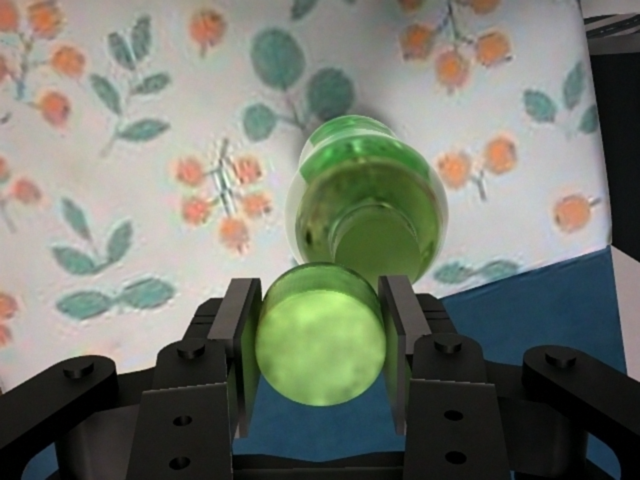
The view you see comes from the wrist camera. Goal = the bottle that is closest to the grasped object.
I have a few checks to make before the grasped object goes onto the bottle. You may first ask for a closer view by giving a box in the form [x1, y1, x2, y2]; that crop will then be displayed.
[170, 160, 480, 470]
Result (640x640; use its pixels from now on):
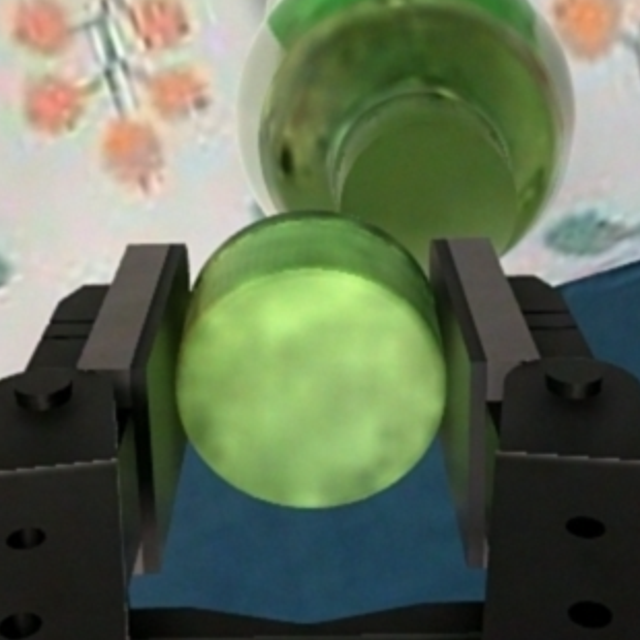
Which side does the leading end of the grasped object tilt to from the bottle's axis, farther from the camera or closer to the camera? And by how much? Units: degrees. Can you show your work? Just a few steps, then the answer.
If it were straight, the grasped object would be seen about 22° from end-on
It's seen about 25° from end-on
Its rear end leans 25 - 22 = 3° farther from the camera, so its leading end points closer to the camera
So: closer, 3°
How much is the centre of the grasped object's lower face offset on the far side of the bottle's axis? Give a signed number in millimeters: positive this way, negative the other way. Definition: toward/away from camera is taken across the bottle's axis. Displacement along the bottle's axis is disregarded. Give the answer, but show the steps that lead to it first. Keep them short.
Leading end at [311, 327], bottle at [428, 207]
Gap along the axis ≈ 30.7 mm
Pushed straight on, it lands at [314, 245]
Its miss has a component of 26.0 px farther from the camera
Scale that way ≈ 6.67 px/mm
Offset = 26.0 / 6.67 = 3.9 mm
So: +3.9
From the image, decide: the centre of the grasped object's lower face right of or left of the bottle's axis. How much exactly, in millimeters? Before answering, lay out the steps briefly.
Leading end at [311, 327], bottle at [428, 207]
Gap along the axis ≈ 30.7 mm
Pushed straight on, it lands at [314, 245]
Its miss has a component of 117.3 px left
Scale that way ≈ 7.01 px/mm
Offset = 117.3 / 7.01 = 16.7 mm
So: left, 16.7 mm
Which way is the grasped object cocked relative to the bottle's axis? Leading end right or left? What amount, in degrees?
0°
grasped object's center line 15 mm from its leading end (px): [311, 385]
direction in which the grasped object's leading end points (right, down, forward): [0.01, -0.31, 0.95]
